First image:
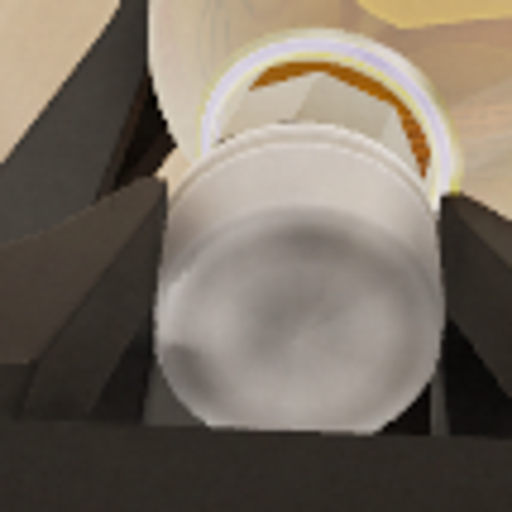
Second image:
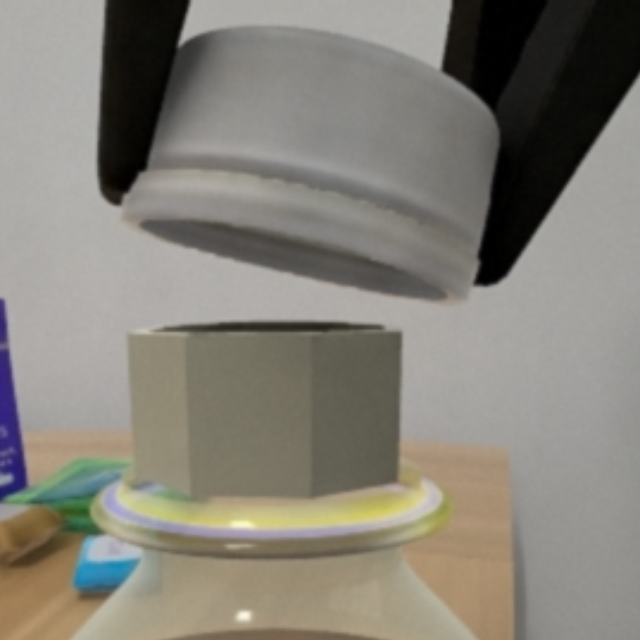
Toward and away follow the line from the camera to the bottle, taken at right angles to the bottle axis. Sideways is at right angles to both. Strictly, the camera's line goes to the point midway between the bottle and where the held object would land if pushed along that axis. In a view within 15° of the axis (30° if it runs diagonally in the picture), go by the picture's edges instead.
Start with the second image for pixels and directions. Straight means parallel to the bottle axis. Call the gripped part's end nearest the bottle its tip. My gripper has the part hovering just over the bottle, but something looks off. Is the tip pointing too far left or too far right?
Too far left.

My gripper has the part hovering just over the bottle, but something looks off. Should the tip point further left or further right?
Further right.

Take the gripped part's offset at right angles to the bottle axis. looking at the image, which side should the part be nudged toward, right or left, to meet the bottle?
left

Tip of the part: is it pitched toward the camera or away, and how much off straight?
Toward, 5°

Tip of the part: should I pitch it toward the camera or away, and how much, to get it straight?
Away, 5°

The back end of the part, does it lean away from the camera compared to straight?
Yes
